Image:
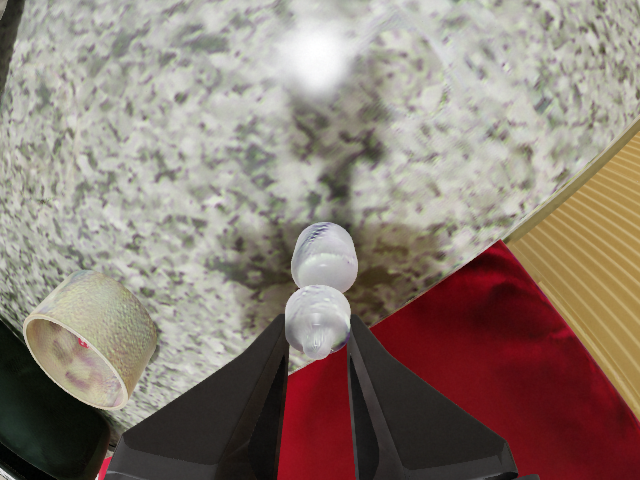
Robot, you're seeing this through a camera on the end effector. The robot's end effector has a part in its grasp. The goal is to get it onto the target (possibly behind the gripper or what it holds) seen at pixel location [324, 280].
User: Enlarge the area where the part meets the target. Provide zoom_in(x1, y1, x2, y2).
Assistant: zoom_in(240, 240, 380, 380)
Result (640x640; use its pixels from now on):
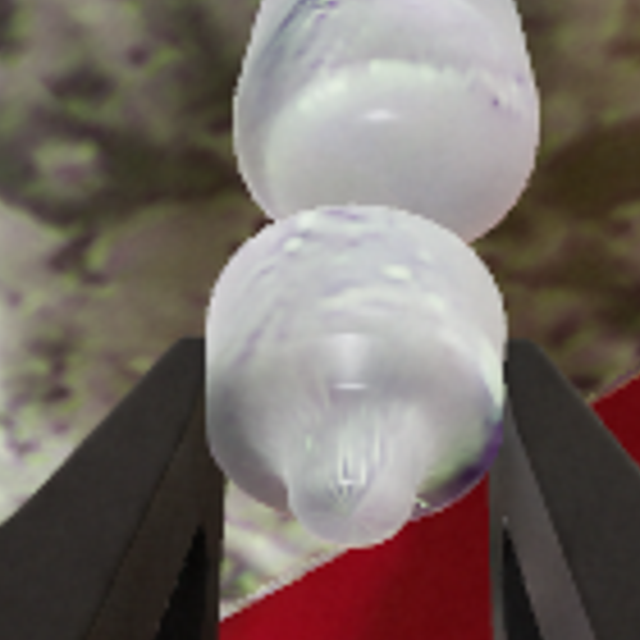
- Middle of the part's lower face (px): (356, 316)
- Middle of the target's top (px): (384, 183)
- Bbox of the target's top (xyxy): [292, 103, 478, 258]
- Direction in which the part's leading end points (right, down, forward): [0.01, -0.48, 0.88]
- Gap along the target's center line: 21.9 mm
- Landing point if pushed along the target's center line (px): (363, 165)
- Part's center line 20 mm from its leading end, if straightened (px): (348, 498)
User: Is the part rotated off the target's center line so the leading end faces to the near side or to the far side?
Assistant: Near side
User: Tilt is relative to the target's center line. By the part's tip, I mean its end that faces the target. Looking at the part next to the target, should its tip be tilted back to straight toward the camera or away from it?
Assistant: Its tip should be tilted back away from the camera.
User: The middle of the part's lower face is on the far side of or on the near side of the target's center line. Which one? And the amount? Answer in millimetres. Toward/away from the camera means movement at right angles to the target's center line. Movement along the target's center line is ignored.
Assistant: Near side, 2.0 mm
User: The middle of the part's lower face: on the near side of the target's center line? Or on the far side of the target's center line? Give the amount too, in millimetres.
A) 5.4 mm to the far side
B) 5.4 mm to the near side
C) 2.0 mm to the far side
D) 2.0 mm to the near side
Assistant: D
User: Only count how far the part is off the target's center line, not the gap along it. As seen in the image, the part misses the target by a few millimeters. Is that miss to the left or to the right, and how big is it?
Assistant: To the left, 2.0 mm
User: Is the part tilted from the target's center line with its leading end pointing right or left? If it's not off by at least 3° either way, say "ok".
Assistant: ok
